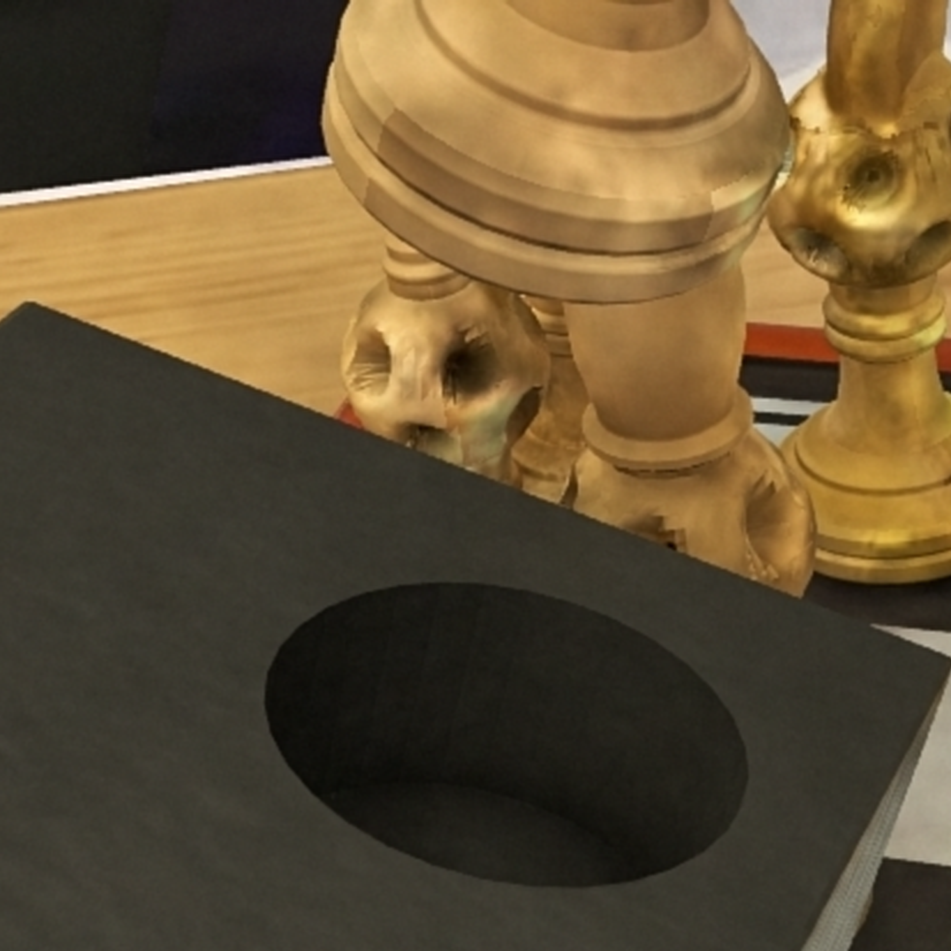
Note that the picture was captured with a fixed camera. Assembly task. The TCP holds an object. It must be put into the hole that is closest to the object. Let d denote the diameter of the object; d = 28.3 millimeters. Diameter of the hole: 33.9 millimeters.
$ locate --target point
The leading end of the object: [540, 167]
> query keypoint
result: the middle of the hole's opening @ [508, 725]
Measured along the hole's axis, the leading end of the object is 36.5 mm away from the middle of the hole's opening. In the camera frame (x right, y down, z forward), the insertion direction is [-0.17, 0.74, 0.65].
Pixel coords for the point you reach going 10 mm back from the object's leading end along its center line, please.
[580, 28]
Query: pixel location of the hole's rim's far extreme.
[536, 592]
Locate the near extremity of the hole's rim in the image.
[476, 877]
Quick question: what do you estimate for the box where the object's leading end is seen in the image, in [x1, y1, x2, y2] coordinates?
[320, 35, 758, 312]
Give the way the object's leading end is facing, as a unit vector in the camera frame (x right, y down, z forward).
[-0.20, 0.63, 0.75]
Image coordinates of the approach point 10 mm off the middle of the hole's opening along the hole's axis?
[537, 606]
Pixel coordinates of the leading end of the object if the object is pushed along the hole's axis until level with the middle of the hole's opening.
[437, 639]
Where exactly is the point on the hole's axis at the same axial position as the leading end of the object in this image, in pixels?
[625, 247]
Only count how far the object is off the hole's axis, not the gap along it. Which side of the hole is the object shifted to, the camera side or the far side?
The far side, 8 mm.
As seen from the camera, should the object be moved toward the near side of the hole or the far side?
near
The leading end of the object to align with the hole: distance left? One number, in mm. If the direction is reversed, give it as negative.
-6
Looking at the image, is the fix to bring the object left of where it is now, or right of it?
The fix is to bring it right.
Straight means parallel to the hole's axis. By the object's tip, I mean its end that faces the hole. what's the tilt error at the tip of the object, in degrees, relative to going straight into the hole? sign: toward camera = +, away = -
-8°
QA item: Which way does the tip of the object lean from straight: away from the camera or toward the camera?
The tip leans 8° away from the camera.
